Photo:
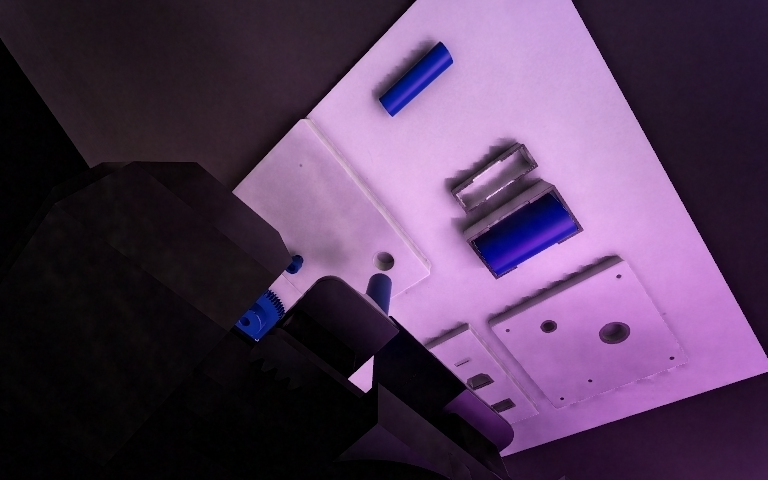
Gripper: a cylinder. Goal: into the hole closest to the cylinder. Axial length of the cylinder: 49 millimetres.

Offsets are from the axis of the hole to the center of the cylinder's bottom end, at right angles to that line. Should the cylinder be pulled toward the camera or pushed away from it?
pushed
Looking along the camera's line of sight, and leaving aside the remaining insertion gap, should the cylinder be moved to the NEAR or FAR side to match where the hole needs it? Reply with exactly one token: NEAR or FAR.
FAR
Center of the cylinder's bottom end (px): (380, 283)
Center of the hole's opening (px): (383, 261)
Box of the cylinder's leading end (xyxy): [368, 272, 392, 293]
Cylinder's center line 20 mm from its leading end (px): (377, 300)
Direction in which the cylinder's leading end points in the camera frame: [0.09, -0.37, 0.92]
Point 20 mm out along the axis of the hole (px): (379, 273)
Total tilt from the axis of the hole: 3°
